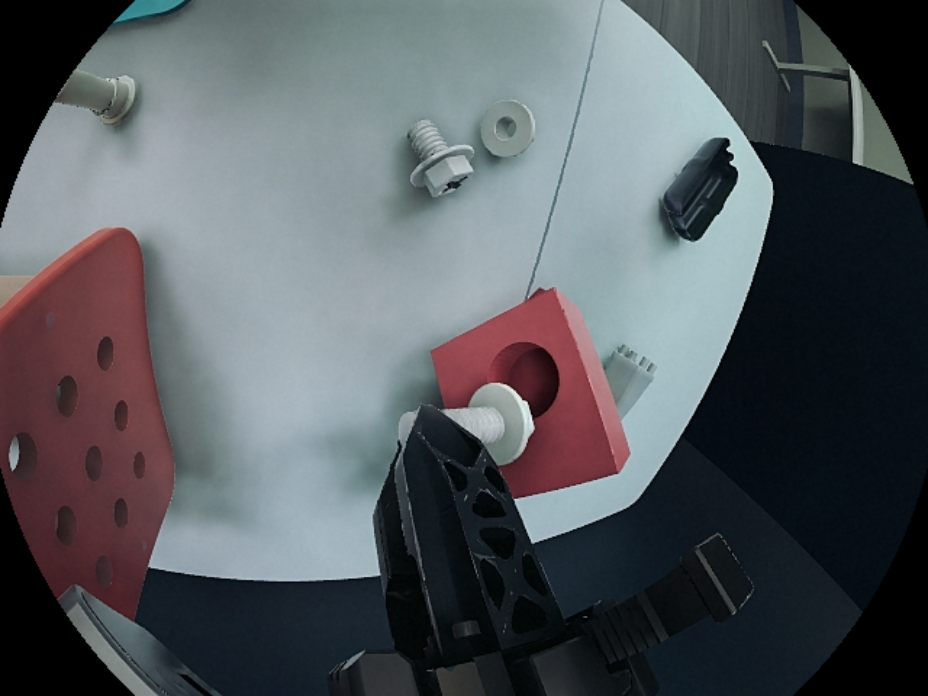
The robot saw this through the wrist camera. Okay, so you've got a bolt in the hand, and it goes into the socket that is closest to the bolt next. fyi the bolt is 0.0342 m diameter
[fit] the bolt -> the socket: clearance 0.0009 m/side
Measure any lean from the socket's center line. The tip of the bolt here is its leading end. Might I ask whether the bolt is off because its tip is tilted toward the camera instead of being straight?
Yes
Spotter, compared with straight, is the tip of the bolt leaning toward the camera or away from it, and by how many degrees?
Toward the camera, 15°
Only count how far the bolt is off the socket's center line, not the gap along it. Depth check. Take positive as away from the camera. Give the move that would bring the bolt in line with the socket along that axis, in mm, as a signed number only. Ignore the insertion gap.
-2
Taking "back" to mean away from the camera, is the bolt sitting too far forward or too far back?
too far back
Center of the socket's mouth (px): [521, 381]
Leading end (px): [514, 421]
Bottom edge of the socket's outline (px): [522, 421]
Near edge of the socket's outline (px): [559, 378]
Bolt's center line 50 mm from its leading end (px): [416, 433]
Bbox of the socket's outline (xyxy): [487, 342, 559, 421]
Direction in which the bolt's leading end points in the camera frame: [0.75, 0.07, 0.65]
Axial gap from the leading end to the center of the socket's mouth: 5 mm
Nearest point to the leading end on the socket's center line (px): [517, 380]
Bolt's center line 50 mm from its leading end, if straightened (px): [443, 432]
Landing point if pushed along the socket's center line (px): [518, 421]
